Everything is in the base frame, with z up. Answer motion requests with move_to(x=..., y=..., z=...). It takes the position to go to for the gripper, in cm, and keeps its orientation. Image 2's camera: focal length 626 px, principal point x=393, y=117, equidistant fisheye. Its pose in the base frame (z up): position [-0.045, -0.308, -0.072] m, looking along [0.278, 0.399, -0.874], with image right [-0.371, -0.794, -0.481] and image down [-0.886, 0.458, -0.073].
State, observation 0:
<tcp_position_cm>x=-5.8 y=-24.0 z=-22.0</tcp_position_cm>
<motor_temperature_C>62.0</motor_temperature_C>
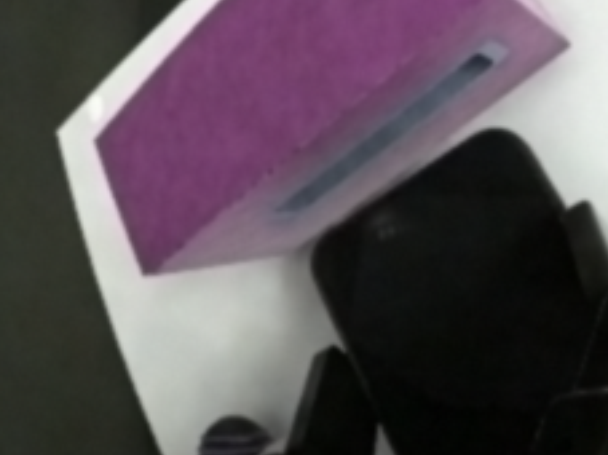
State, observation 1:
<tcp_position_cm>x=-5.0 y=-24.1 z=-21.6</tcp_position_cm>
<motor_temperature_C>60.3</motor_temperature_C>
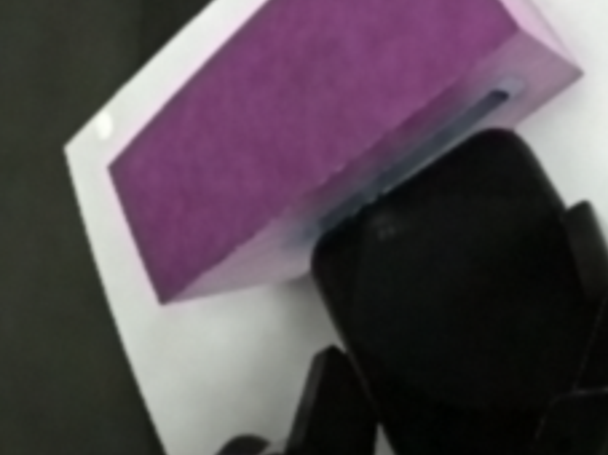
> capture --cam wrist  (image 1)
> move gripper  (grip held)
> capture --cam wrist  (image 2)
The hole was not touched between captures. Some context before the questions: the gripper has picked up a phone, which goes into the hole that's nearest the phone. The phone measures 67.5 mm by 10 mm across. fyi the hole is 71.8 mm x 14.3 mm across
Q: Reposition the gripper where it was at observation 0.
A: move_to(x=-5.8, y=-24.0, z=-22.0)
